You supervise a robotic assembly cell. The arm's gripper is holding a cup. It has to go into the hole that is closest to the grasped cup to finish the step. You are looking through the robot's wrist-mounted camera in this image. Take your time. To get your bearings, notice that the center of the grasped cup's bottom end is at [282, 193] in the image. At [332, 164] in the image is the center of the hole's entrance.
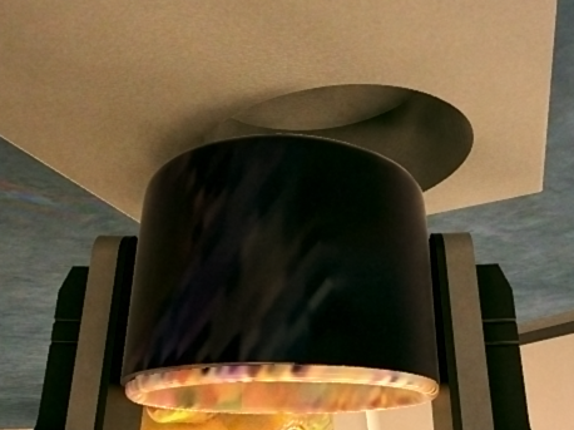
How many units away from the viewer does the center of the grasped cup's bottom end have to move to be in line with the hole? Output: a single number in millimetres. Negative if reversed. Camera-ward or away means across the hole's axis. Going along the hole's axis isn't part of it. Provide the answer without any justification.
3.7
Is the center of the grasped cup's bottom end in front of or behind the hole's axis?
in front
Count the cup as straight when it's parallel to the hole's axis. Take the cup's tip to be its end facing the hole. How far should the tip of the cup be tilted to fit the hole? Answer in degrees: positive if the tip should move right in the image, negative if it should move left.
-6°
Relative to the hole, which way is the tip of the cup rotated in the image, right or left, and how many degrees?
Right, 6 degrees
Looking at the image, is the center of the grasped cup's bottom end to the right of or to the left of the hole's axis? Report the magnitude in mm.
left, 10.9 mm
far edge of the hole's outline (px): [333, 217]
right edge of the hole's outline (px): [472, 148]
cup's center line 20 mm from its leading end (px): [280, 286]
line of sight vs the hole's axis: 64°
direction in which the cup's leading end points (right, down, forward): [0.02, -0.95, 0.30]
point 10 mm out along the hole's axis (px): [337, 208]
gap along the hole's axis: 6.9 mm
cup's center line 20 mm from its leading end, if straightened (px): [291, 286]
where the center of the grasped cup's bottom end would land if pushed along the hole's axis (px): [279, 163]
